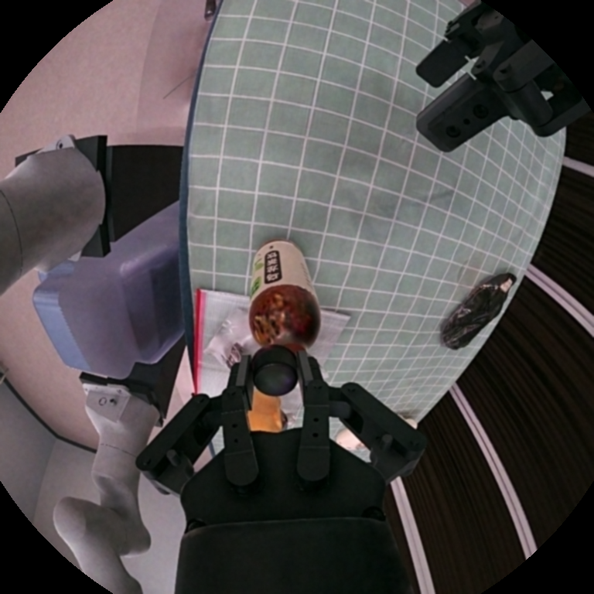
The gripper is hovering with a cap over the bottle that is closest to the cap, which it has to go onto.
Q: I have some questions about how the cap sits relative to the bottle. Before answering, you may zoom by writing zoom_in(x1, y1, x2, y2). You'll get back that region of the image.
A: zoom_in(220, 330, 320, 430)
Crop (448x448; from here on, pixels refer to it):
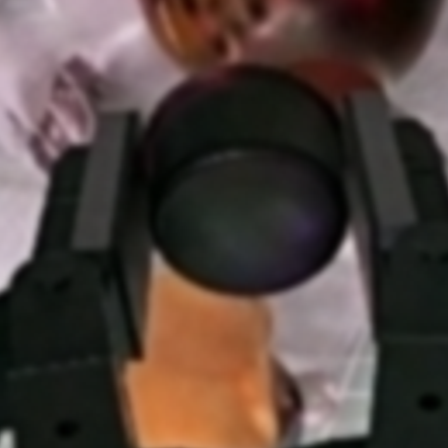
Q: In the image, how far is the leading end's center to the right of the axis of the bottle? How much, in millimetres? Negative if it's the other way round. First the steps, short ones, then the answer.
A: Leading end at (244, 148), bottle at (311, 115)
Gap along the axis ≈ 4.7 mm
Pushed straight on, it lands at (243, 128)
Its miss has a component of 68.9 px to the left
Scale that way ≈ 5.97 px/mm
Offset = 68.9 / 5.97 = 11.5 mm
Answer: -11.5
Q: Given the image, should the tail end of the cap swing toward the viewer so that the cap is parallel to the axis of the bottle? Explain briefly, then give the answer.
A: If it were straight, the cap would be seen about 49° from end-on
It's seen about 35° from end-on
Its tail end leans 49 - 35 = 14° toward the viewer, so its leading end points away from the viewer
Answer: no
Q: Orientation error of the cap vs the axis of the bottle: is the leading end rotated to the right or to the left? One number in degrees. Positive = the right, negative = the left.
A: -1
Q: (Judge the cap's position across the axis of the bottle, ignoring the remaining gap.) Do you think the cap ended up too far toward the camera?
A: No
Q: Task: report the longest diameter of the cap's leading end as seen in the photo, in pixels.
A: 202
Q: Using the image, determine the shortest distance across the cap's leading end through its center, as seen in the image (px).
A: 165
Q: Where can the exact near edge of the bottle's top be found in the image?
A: (307, 59)
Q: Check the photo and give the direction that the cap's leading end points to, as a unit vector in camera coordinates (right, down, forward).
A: [-0.12, -0.33, 0.93]
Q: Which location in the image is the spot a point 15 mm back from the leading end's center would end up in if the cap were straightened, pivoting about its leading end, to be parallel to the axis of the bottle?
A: (248, 221)
